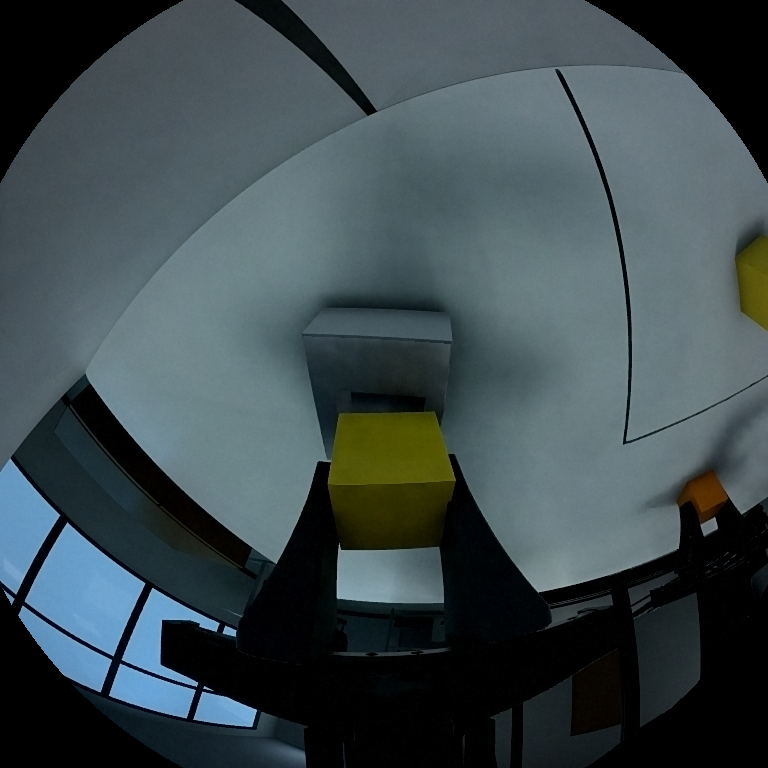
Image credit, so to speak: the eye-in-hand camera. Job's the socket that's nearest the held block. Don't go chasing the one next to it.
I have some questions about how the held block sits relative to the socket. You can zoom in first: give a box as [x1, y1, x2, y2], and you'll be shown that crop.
[280, 360, 510, 590]
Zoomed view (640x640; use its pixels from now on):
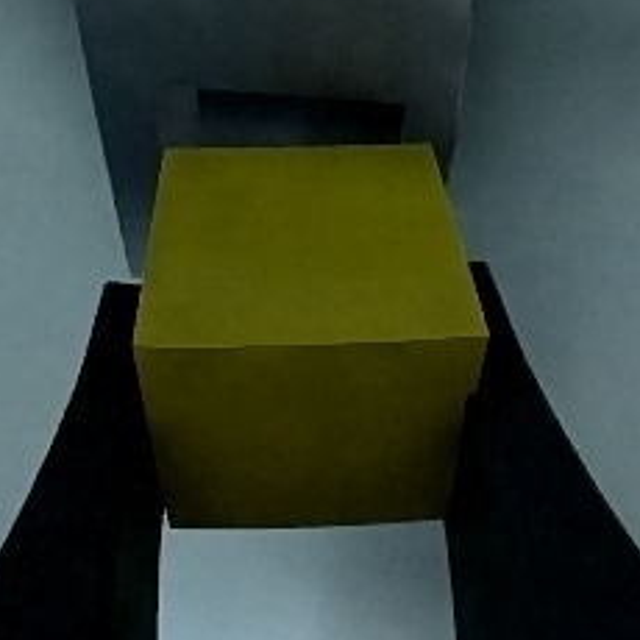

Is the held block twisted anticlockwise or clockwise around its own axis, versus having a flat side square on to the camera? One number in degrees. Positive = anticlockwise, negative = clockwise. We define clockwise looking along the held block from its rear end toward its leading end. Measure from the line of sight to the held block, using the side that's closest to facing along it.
-3

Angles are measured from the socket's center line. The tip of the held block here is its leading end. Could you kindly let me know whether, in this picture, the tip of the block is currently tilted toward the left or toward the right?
The tip is tilted toward the left.

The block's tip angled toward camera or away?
away

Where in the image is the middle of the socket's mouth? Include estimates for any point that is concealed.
[278, 188]

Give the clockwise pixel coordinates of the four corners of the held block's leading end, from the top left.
[164, 147], [430, 142], [409, 330], [184, 336]

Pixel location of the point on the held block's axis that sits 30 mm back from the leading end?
[306, 391]

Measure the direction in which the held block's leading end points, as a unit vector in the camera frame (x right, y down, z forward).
[-0.03, -0.47, 0.88]

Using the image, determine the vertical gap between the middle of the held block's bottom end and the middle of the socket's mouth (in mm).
13.1 mm

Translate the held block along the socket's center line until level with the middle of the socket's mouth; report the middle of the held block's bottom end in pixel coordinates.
[308, 193]

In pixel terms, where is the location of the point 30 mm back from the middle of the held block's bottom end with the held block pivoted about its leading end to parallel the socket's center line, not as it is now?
[266, 407]
